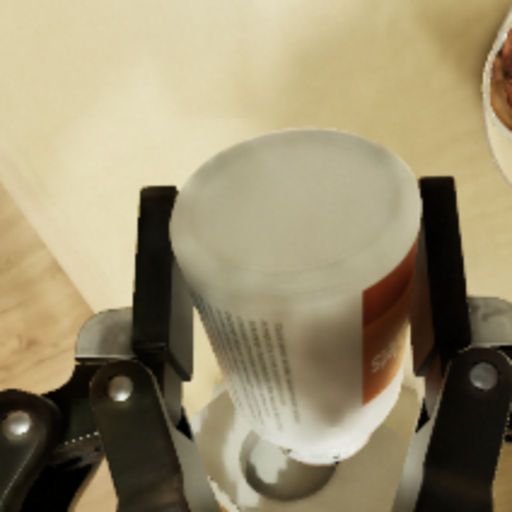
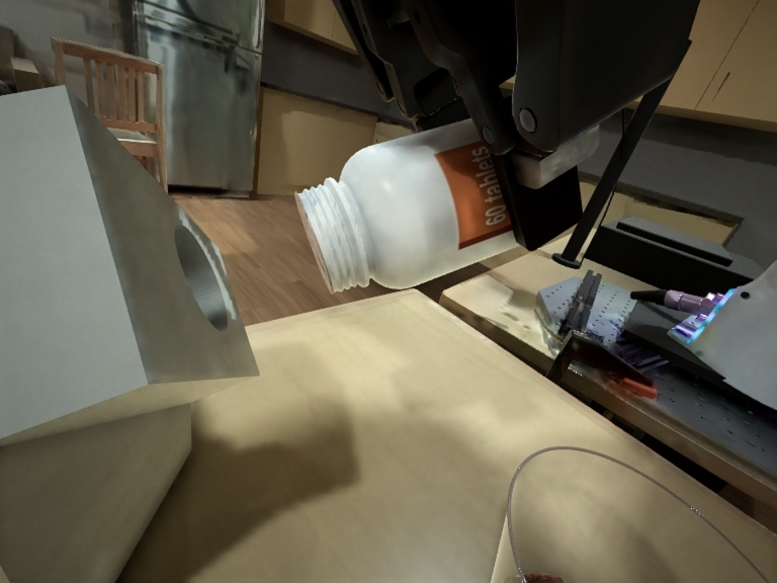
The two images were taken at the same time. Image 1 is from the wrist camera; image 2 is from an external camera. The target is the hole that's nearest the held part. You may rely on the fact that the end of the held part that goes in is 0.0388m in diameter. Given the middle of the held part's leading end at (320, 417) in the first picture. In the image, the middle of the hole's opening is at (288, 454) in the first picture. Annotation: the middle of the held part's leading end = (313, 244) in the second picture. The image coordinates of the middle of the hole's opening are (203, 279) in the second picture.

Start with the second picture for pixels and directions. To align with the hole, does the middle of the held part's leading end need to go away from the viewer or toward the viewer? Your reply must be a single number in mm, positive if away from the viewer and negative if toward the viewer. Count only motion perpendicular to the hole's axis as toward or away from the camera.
17
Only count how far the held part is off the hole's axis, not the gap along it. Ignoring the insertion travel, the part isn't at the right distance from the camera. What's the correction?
Move it farther from the camera.
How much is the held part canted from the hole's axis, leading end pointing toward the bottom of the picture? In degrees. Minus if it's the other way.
1
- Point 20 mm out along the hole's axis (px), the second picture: (259, 261)
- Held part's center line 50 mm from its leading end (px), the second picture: (442, 202)
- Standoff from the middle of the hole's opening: 40 mm
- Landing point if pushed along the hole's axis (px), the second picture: (190, 283)
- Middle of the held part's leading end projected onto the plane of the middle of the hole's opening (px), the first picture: (327, 469)
